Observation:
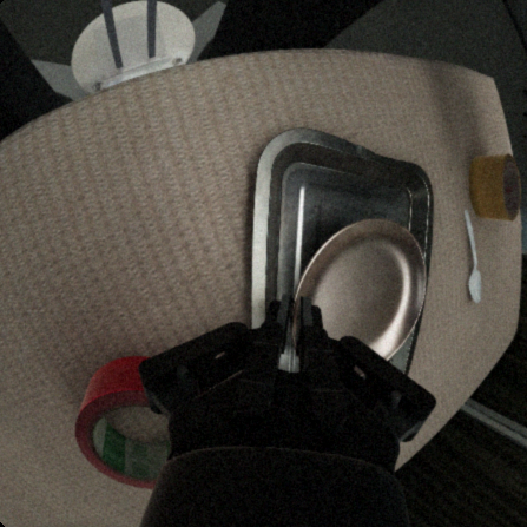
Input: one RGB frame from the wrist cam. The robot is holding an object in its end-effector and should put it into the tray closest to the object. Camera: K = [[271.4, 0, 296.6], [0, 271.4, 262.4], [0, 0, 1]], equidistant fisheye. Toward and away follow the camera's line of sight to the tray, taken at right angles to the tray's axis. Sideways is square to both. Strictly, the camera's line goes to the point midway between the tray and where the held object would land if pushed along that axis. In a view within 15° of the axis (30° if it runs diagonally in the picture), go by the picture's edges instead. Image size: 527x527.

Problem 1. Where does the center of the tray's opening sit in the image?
(359, 299)
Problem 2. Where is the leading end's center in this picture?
(361, 301)
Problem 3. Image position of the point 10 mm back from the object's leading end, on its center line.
(368, 305)
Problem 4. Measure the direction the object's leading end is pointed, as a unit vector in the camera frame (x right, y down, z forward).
[-0.42, -0.22, 0.88]
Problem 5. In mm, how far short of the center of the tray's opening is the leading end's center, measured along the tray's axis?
5 mm
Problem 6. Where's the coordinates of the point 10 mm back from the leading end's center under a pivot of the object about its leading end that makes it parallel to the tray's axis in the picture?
(369, 304)
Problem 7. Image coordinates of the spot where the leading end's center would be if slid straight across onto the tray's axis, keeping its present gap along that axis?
(362, 300)
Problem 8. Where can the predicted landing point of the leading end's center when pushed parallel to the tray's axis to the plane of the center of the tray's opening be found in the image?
(357, 299)
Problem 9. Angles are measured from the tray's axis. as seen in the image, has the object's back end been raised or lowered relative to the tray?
it's been lowered.
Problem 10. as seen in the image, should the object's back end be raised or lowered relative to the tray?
it should be raised.
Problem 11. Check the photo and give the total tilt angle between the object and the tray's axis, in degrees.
4.1°
